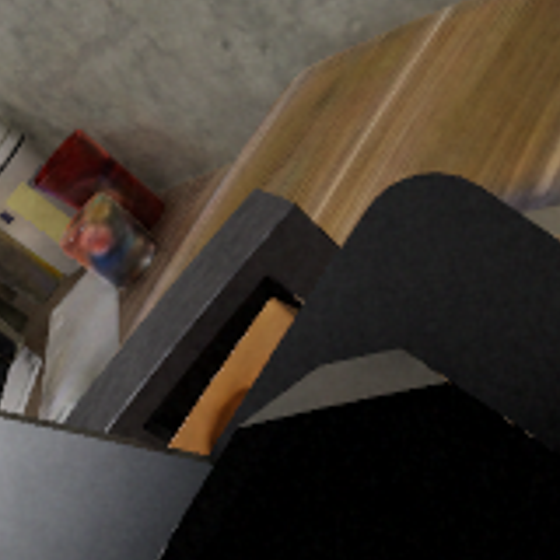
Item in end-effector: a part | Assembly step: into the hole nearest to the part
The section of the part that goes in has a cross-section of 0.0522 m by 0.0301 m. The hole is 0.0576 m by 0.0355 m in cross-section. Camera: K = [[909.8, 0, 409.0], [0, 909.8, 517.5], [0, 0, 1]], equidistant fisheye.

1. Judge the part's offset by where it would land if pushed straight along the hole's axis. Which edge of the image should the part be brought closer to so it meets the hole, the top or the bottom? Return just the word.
bottom

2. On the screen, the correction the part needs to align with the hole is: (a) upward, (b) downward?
(b) downward

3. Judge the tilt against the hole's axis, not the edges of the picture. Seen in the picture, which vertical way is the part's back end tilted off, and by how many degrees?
Down, 5°

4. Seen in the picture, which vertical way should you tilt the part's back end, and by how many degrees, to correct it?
Up, 5°

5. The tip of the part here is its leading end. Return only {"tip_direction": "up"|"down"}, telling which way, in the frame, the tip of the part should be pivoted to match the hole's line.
{"tip_direction": "down"}

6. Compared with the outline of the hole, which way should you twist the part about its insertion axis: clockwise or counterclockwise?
Twist it clockwise.

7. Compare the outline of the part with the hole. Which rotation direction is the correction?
Clockwise

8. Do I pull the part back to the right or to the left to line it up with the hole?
right

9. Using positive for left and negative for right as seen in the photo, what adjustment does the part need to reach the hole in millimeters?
-2.9 mm

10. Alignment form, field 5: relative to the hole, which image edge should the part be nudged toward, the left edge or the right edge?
Right edge
